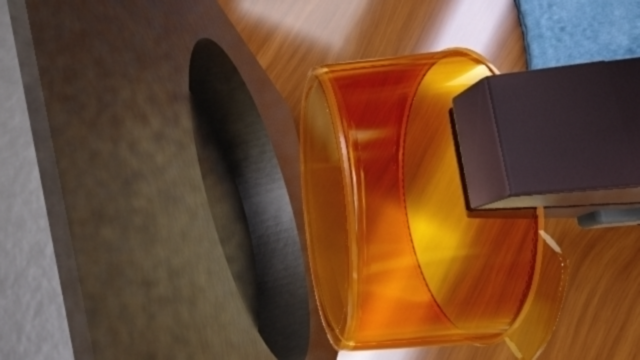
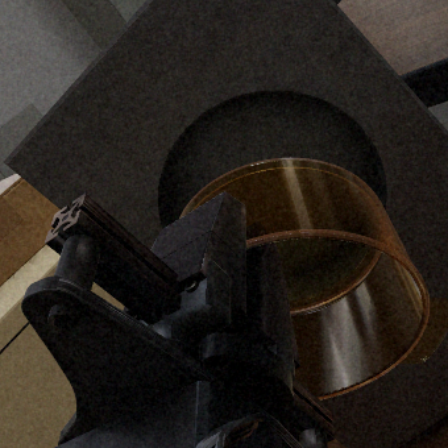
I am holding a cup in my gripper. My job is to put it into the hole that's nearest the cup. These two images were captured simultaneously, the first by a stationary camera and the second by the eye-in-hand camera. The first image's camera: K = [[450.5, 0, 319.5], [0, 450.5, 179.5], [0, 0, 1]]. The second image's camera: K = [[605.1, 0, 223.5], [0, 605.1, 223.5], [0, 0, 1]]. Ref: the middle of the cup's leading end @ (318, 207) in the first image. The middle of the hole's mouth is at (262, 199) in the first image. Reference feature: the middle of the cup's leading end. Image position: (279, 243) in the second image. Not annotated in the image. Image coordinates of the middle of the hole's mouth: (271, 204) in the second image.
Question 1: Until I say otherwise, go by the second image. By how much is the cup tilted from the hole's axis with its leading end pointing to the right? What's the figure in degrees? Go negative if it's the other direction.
-1
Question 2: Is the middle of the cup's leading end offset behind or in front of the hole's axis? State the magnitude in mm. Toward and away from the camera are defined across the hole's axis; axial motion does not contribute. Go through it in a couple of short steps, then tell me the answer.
The second image: leading end at (279, 243), hole at (271, 204)
The first image: leading end at (318, 207), hole at (262, 199)
Let g be the gap along the axis, d the offset away from the second image's camera, and s the offset to the right in the second image
s ≈ 0.7 mm
In the second image it looks 14.6 mm out along the axis: 0.39 g + 0.92 d = 14.6
In the first image it looks 14.4 mm out along the axis: 0.98 g + 0.16 d + 0.15 s = 14.4
Solving: g = 12.9 mm, d = 10.4 mm
Answer: Behind, 10.4 mm
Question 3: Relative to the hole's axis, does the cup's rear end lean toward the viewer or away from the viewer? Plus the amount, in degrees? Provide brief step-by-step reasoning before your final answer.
If it were straight, the cup would be seen about 27° from end-on
It's seen about 44° from end-on
Its rear end leans 44 - 27 = 17° away from the viewer, so its leading end points toward the viewer
Answer: Away, 17°
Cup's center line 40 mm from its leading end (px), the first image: (450, 195)
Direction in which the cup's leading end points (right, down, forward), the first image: [-0.98, 0.08, -0.16]
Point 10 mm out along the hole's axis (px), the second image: (273, 214)
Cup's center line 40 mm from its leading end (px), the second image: (294, 330)
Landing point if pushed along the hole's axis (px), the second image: (277, 228)
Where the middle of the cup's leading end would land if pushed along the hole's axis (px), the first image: (274, 219)
